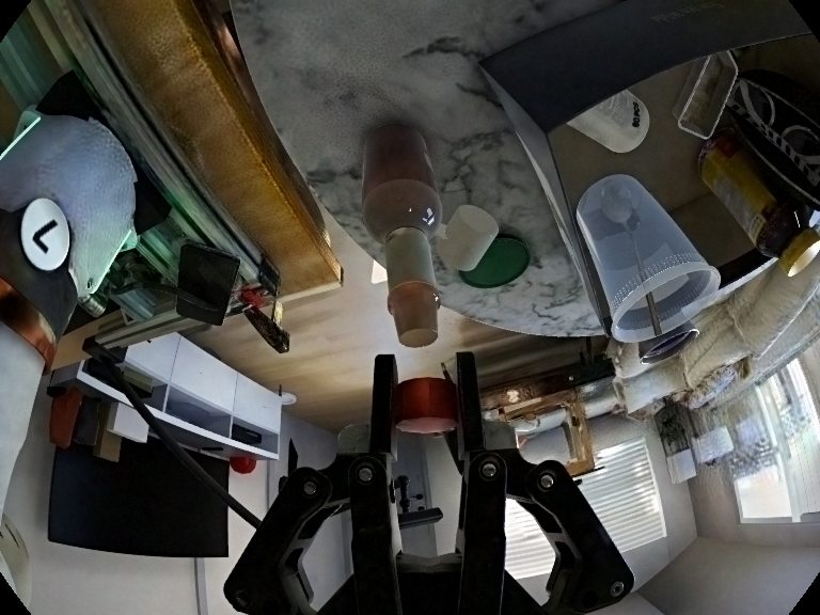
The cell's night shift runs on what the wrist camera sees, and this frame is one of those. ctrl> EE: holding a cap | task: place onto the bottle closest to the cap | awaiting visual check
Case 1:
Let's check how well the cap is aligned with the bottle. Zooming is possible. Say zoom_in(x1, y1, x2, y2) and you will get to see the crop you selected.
zoom_in(330, 290, 540, 500)
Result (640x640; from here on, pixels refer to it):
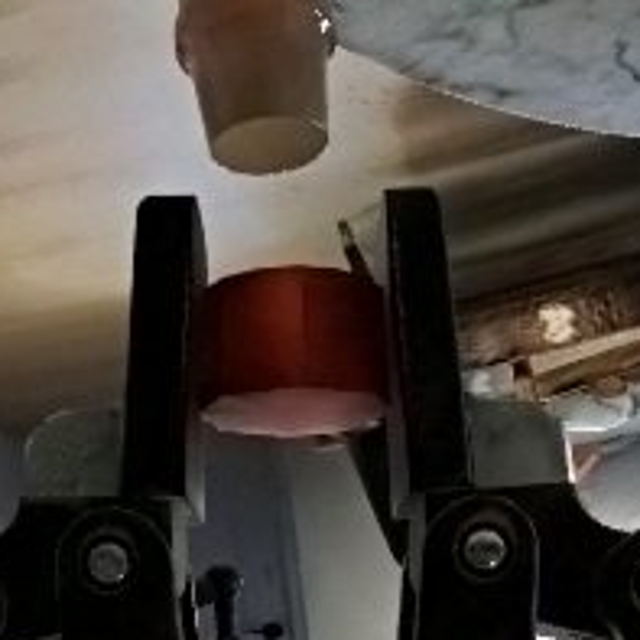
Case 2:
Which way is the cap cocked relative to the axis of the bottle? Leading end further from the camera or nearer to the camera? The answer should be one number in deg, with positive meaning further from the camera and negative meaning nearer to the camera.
1.1
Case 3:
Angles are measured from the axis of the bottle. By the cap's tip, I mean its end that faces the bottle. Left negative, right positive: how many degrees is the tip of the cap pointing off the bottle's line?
5.2°
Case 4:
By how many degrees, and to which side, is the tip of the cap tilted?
5.2° to the right
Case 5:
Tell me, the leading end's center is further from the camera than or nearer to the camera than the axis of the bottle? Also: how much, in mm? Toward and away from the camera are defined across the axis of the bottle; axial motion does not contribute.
11 mm nearer
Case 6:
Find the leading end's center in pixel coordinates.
(291, 303)
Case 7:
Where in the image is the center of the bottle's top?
(269, 147)
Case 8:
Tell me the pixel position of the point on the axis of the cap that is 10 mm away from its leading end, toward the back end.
(293, 378)
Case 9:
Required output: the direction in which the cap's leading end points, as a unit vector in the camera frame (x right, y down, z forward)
[0.00, -0.82, 0.58]
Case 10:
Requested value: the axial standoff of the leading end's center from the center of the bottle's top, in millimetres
29
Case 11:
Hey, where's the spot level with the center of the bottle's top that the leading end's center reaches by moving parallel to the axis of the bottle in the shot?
(267, 110)
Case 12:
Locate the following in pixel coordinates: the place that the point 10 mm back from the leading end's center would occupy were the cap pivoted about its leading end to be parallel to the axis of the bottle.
(300, 378)
